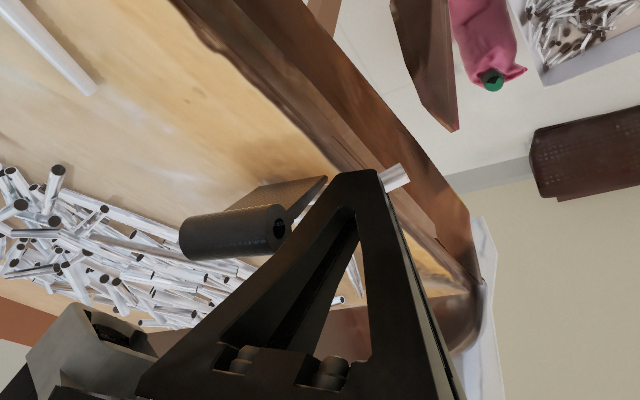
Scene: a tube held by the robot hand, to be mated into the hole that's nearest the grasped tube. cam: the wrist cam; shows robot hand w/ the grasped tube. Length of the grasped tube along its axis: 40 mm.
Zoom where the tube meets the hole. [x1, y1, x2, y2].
[250, 200, 350, 300]
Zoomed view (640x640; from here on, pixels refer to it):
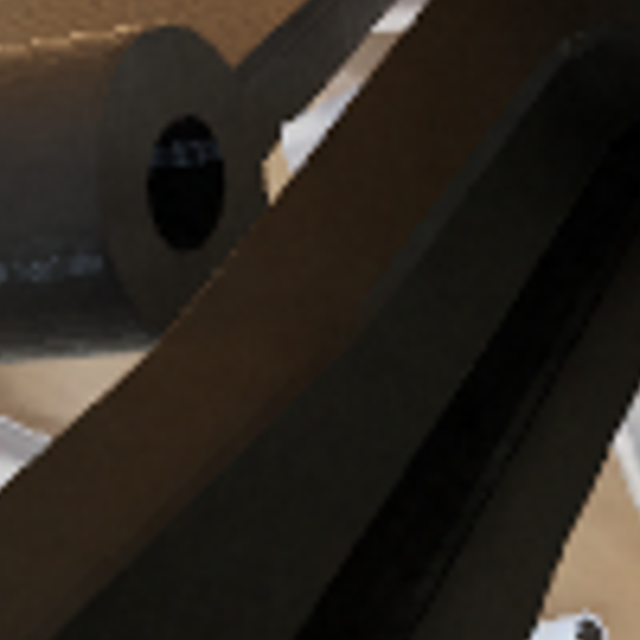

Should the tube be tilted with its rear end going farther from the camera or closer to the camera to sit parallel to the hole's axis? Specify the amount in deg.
11 deg closer

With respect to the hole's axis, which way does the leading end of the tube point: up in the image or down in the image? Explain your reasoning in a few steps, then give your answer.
Leading end at (305, 168)
10 mm back along its center line: (469, 84)
If it were straight, that would be at (475, 148)
The difference has a component of 64.2 px up in the image
At about 19.28 px/mm, that's 64.2 / 19.28 = 3.3 mm
Its rear end leans asin(3.3 / 10) = 19° that way, so its leading end points down in the image
Final answer: Down

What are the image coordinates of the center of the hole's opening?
(187, 183)

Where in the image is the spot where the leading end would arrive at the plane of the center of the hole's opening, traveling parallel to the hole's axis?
(182, 182)
